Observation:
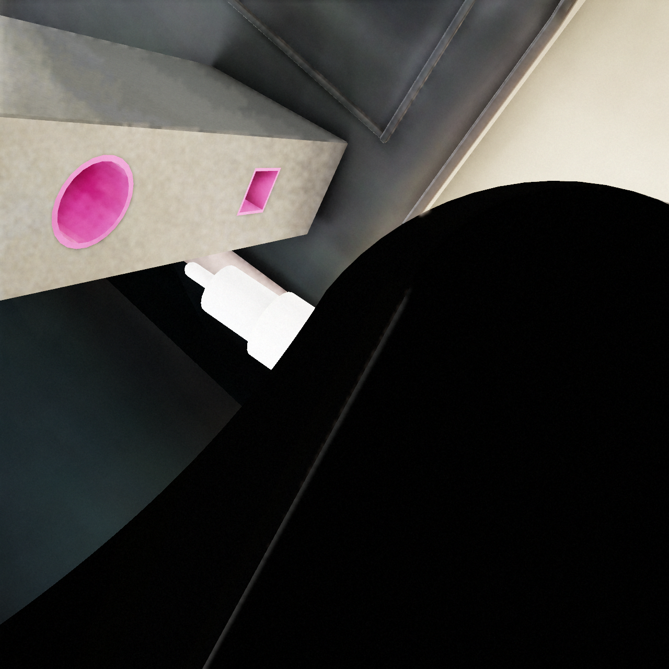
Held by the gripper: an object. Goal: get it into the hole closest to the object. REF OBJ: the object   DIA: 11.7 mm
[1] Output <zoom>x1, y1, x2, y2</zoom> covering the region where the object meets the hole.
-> <zoom>0, 20, 380, 400</zoom>
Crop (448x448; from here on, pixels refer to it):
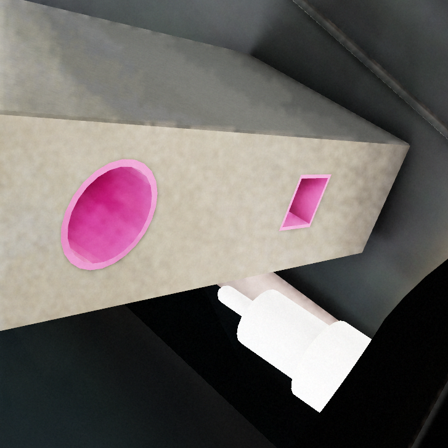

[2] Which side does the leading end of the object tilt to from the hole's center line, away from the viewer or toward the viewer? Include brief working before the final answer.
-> If it were straight, the object would be seen about 62° from end-on
It's seen about 61° from end-on
Its back end leans 62 - 61 = 1° toward the viewer, so its leading end points away from the viewer
Answer: Away

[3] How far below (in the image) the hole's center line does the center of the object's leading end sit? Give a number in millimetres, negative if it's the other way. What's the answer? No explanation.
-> 0.3

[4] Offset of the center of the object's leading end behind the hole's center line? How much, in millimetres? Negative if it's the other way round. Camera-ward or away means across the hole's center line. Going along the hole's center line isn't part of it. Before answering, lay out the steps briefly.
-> Leading end at x=220, y=290, hole at x=111, y=216
Gap along the axis ≈ 17.7 mm
Pushed straight in, it lands at x=127, y=228
Its miss has a component of 19.6 px away from the viewer
Scale that way ≈ 4.48 px/mm
Offset = 19.6 / 4.48 = 4.4 mm
Answer: 4.4
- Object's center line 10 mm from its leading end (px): x=274, y=327
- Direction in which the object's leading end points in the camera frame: [-0.80, -0.53, 0.26]
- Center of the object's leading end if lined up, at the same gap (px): x=208, y=279
